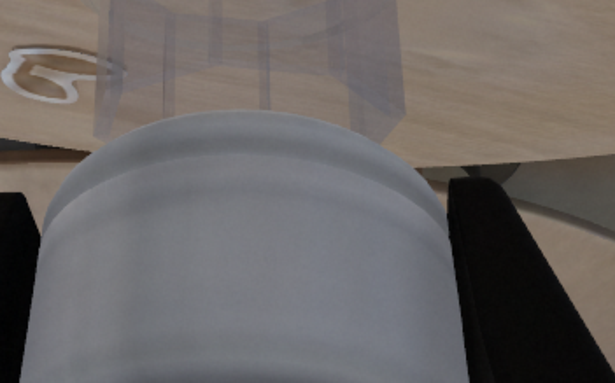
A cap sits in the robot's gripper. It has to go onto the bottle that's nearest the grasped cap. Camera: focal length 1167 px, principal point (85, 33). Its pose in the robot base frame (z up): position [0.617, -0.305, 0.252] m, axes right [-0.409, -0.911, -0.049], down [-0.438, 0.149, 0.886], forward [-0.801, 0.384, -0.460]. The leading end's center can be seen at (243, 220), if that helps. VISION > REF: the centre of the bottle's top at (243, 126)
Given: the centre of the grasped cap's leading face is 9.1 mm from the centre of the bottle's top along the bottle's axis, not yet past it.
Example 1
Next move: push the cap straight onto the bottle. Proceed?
No. Swing the cap's tail end 15.6 deg farther from the camera, pivoting on its leading end. Move the cap 1.8 mm farther from the camera. Then guide it straight on.
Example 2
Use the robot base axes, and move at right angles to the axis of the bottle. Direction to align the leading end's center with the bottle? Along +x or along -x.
-x
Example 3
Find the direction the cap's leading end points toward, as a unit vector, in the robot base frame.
[-0.26, 0.07, -0.96]
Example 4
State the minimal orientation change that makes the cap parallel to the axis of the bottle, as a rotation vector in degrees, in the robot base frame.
[-4, -15, 0]
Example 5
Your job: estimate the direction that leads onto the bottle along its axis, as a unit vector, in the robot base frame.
[0.00, 0.00, -1.00]
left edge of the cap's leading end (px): (55, 216)
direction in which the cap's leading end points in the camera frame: [0.09, -0.73, 0.68]
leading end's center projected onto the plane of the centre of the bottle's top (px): (242, 117)
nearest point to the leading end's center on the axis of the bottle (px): (244, 227)
